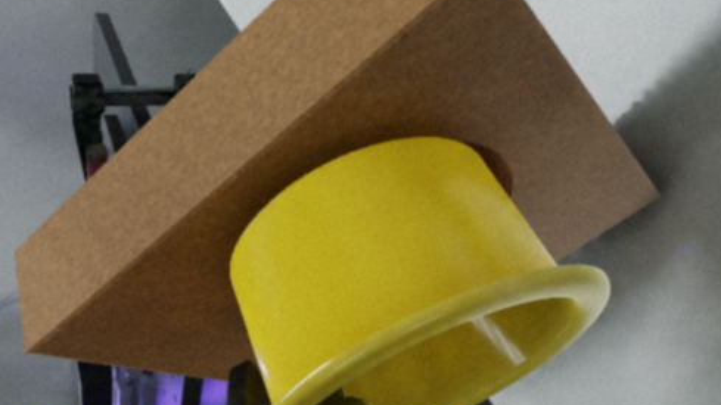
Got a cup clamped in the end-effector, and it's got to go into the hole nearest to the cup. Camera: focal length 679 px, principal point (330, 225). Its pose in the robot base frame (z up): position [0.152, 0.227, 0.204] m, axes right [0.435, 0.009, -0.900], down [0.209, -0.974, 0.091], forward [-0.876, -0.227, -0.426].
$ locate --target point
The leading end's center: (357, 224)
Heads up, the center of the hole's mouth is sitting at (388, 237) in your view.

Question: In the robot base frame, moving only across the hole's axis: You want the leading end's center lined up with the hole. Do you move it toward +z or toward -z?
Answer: -z

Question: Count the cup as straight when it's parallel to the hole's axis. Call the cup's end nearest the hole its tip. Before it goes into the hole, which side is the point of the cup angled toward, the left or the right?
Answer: It's angled toward the left.

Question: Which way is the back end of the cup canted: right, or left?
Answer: It's canted right.

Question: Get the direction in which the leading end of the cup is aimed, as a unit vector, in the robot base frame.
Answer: [-0.75, 0.66, 0.06]

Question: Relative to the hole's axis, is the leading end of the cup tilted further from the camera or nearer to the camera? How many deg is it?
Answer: 4° nearer

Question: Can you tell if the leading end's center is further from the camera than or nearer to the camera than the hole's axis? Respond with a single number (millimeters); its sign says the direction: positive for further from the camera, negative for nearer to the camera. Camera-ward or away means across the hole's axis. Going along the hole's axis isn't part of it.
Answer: -19.8

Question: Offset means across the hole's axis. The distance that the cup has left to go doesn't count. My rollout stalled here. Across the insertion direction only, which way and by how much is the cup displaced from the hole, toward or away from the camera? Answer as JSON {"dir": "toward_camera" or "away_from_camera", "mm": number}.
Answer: {"dir": "toward_camera", "mm": 19.8}

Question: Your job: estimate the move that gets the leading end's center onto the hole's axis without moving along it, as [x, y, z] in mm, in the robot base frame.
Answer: [-8.3, -10.1, -16.0]
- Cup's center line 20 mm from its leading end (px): (390, 290)
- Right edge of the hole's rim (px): (512, 179)
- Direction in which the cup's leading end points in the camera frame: [-0.38, -0.79, 0.48]
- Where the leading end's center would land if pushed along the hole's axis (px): (352, 212)
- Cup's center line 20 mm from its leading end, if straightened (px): (386, 289)
